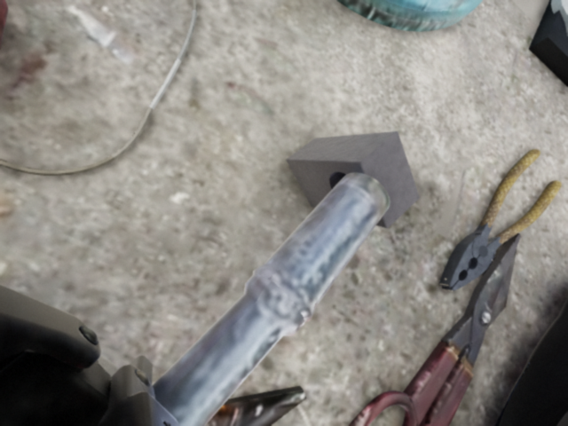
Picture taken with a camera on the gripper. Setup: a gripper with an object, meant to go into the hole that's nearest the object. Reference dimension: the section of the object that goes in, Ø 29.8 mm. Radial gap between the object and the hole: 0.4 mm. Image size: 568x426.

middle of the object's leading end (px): [363, 194]
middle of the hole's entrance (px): [347, 192]
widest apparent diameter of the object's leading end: 55 px
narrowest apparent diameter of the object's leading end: 35 px
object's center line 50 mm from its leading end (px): [311, 259]
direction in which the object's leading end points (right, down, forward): [0.62, -0.65, 0.44]
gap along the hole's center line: 4 mm
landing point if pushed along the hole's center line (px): [368, 190]
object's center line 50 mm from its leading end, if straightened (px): [297, 252]

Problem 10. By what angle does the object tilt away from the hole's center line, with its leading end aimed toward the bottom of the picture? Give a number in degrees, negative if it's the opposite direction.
-7.8

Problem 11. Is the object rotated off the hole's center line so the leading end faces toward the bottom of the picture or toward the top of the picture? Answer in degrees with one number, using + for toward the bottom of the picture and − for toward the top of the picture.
-7.8

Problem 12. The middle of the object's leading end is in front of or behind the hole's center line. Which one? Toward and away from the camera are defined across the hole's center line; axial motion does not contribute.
in front

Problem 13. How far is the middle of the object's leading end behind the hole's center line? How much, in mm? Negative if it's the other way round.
-19

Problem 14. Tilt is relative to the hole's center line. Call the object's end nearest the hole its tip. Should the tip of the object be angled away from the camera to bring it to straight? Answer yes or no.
no

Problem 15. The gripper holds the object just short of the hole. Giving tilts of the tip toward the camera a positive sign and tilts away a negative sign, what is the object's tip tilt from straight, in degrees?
-8.7°
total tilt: 11.6°
